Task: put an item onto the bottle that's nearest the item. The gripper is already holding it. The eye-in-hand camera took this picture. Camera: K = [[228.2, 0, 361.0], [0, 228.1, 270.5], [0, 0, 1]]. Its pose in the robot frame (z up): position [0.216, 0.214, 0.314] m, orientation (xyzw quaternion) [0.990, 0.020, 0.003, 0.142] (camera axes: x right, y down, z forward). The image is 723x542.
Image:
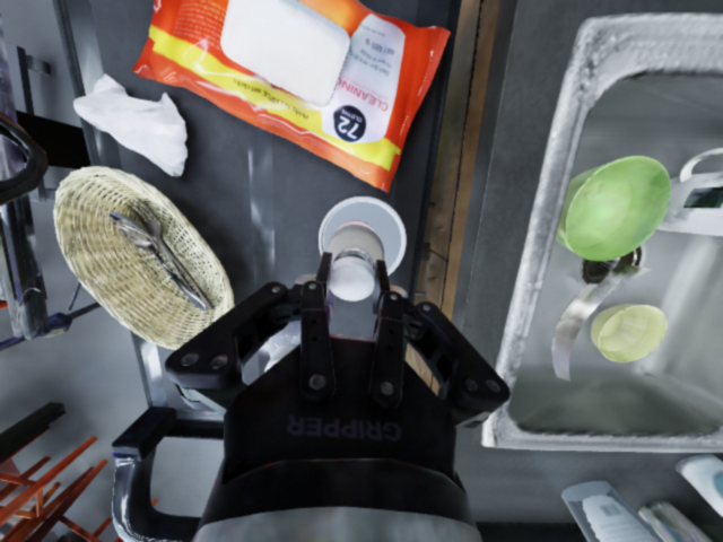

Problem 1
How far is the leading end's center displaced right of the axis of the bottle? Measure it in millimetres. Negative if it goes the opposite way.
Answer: -0.5
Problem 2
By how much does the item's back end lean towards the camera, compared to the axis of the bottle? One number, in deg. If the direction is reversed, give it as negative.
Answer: -23
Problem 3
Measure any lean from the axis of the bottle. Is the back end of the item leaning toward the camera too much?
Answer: No
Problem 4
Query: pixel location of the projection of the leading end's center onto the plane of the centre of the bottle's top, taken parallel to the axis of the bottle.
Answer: (352, 270)
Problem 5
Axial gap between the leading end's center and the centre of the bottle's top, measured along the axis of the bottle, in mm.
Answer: Can't tell exactly at this size: roughly 1 to 20 mm. A closer look would help.
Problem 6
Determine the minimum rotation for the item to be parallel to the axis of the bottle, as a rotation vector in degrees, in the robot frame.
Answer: [-23, 2, 0]
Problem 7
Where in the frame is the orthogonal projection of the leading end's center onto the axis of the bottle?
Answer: (352, 276)
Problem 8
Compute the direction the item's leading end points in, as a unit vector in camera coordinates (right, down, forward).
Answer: [0.05, -0.64, 0.77]
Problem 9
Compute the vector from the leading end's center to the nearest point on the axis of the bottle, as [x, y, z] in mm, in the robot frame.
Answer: [0.4, -0.2, 0.0]
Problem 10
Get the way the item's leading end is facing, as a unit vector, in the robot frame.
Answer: [0.04, 0.40, -0.92]
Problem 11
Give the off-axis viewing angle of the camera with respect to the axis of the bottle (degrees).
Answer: 16
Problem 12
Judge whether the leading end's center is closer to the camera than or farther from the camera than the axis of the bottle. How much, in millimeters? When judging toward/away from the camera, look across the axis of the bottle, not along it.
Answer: 0.2 mm closer
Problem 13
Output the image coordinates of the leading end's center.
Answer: (351, 276)
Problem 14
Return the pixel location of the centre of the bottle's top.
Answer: (353, 270)
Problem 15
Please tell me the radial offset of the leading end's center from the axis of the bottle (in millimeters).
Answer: 0.5
